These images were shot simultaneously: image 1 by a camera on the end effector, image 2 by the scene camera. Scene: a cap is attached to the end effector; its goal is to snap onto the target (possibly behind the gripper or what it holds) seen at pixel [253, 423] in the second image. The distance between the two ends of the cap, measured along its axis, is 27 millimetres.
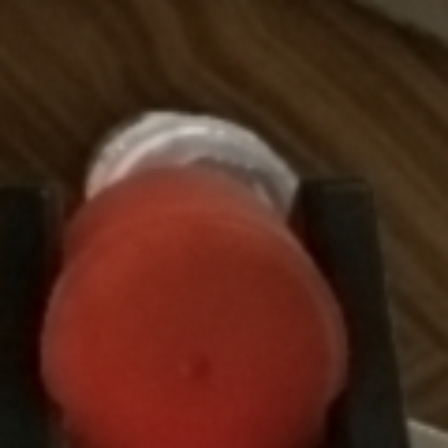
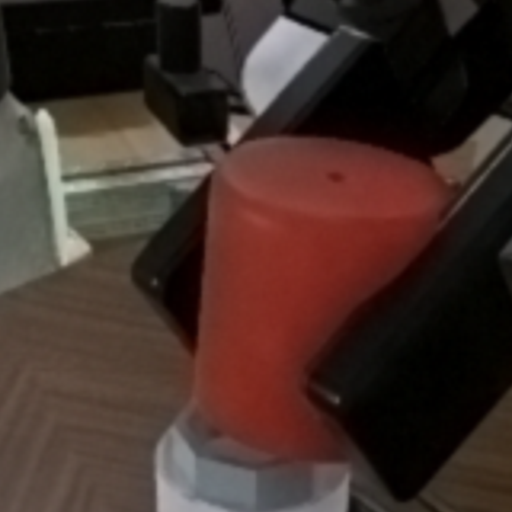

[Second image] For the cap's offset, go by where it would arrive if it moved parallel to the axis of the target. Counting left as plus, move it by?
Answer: 6.3 mm

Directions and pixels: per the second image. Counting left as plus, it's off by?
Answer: -6.3 mm

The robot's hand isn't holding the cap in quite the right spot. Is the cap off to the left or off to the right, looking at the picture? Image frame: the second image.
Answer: It's off to the right.

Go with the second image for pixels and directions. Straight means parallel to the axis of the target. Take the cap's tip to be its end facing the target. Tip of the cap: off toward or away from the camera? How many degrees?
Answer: Toward, 3.4°

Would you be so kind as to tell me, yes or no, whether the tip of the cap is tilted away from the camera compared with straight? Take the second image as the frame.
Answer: No

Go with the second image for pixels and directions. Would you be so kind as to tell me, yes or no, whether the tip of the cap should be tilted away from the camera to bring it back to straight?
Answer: Yes

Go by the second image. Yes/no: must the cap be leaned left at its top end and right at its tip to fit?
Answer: yes
